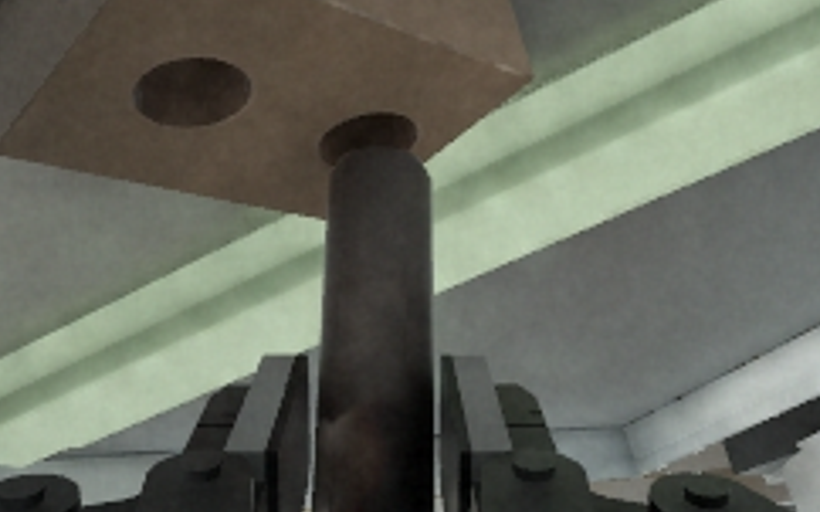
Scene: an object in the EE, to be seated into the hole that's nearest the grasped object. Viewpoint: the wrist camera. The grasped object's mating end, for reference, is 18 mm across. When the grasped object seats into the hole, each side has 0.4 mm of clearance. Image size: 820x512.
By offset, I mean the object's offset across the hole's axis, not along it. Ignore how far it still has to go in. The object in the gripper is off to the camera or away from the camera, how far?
To the camera, 8.9 mm.
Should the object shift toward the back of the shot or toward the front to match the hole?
Toward the back
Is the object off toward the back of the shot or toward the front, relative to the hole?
Toward the front
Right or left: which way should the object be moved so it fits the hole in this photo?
left
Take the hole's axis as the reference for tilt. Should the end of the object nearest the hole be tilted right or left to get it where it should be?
left
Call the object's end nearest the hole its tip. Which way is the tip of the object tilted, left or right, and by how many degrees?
Right, 13 degrees
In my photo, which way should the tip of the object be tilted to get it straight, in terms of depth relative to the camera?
Away from the camera
